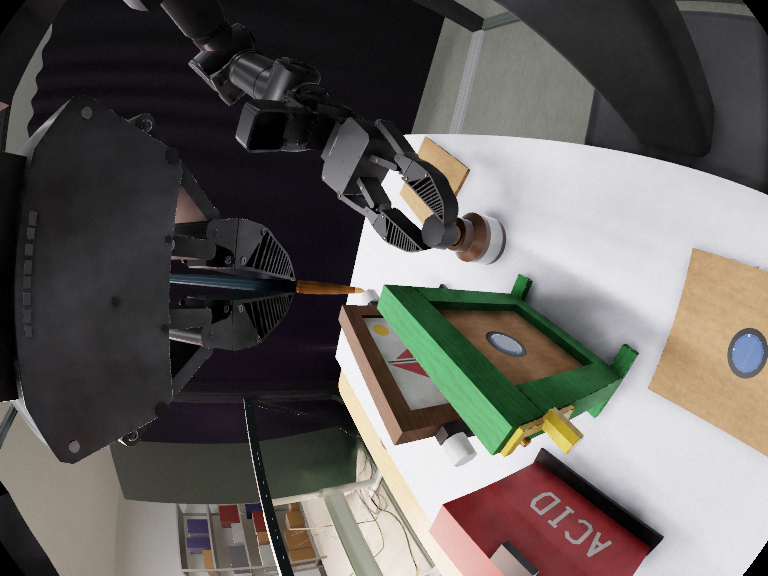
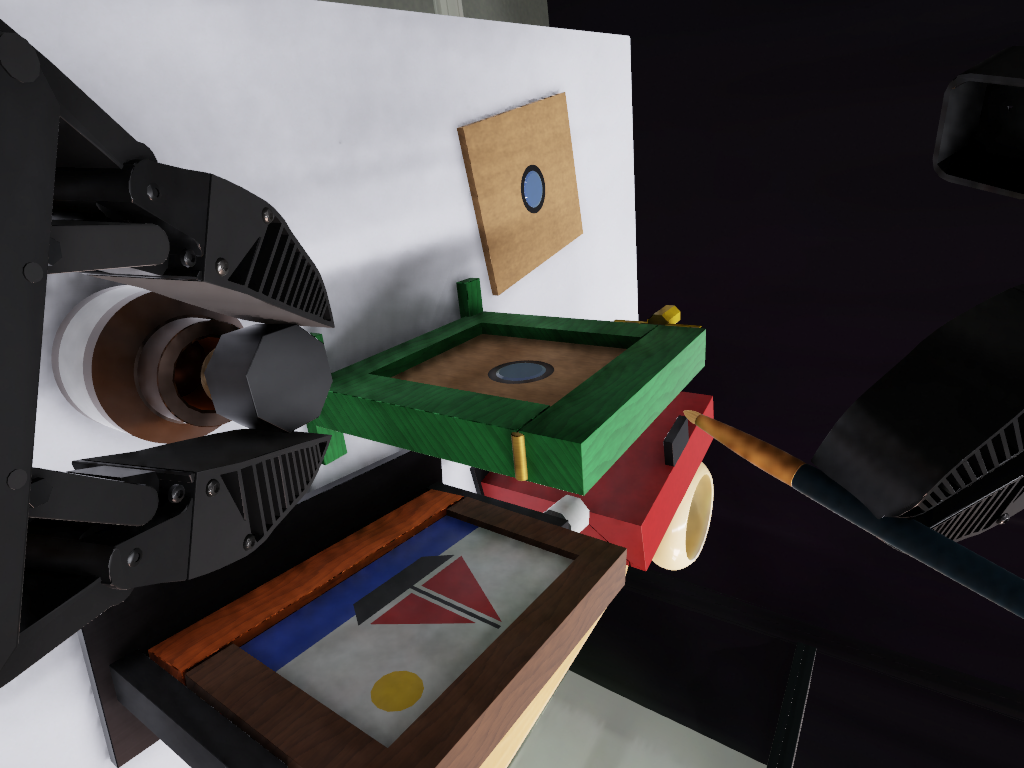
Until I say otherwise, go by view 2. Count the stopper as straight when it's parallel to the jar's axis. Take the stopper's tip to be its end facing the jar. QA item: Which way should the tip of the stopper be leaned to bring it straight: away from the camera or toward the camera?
The tip should be leaned 4° away from the camera.
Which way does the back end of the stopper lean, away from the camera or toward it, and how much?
Away from the camera, 4 degrees.
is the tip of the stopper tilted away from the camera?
no
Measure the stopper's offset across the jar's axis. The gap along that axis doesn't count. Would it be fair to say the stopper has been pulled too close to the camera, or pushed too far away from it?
pushed
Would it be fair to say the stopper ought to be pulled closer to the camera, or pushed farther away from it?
pulled
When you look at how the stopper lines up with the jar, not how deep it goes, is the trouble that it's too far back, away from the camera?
Yes
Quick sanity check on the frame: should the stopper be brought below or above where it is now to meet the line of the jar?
Below
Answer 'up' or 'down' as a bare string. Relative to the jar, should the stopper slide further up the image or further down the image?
down
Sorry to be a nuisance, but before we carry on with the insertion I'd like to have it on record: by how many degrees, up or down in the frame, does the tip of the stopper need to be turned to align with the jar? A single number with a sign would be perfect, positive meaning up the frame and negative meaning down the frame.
+6°
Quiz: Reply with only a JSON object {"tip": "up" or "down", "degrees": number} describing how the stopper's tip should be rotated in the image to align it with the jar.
{"tip": "up", "degrees": 6}
